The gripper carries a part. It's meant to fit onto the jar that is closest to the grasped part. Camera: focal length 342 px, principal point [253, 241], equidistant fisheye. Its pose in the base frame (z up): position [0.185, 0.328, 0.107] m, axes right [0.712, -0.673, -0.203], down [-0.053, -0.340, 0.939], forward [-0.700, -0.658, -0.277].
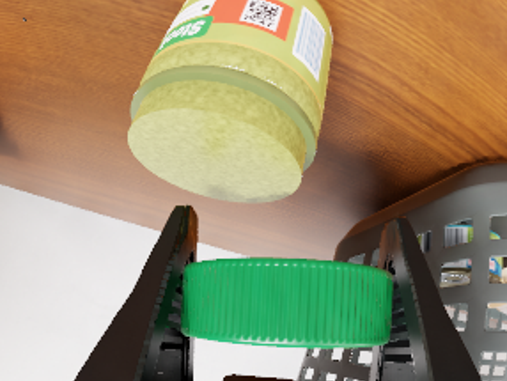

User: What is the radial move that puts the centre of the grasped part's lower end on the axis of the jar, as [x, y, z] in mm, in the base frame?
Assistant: [-16.2, 28.3, 0.0]
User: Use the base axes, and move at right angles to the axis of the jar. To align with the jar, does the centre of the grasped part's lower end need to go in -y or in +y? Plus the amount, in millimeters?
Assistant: +y, 28.3 mm
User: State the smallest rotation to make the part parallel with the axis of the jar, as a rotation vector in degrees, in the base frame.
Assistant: [-8, -4, 0]
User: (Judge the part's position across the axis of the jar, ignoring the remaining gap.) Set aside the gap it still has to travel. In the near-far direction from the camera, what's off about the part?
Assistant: It's too far from the camera.
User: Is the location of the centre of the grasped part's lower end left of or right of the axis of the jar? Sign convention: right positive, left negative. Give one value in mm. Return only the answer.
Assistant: 32.0
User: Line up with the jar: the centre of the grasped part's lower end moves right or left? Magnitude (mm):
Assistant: Left, 32.0 mm
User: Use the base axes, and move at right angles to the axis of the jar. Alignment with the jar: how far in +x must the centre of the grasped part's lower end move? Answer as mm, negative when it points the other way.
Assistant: -16.2
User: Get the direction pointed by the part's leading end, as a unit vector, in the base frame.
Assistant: [-0.06, 0.14, -0.99]
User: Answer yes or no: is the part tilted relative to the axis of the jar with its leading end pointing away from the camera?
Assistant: No
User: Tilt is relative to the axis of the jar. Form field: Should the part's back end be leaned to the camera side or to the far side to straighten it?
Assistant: The back end should be leaned 3° to the camera side.
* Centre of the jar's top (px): [211, 165]
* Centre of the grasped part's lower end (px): [288, 276]
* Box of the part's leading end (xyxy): [184, 257, 392, 287]
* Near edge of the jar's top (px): [208, 111]
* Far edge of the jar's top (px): [213, 199]
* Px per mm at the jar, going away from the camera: 1.4
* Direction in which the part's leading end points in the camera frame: [0.06, -0.97, 0.22]
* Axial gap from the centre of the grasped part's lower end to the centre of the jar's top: 29.0 mm
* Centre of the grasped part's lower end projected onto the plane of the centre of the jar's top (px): [302, 195]
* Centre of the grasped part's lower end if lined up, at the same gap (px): [188, 249]
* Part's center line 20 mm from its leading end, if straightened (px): [276, 337]
